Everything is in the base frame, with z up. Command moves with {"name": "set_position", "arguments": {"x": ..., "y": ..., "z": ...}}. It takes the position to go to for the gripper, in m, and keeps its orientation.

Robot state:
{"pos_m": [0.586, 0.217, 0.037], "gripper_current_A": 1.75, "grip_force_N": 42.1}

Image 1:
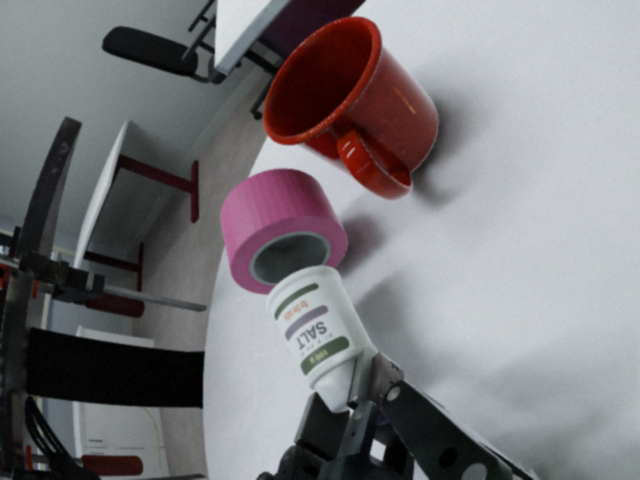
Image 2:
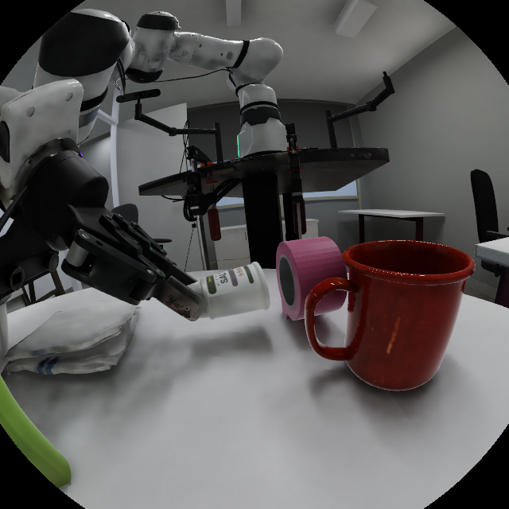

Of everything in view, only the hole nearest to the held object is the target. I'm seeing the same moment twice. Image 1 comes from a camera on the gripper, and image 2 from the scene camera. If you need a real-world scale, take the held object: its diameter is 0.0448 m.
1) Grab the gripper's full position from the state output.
[0.586, 0.217, 0.037]
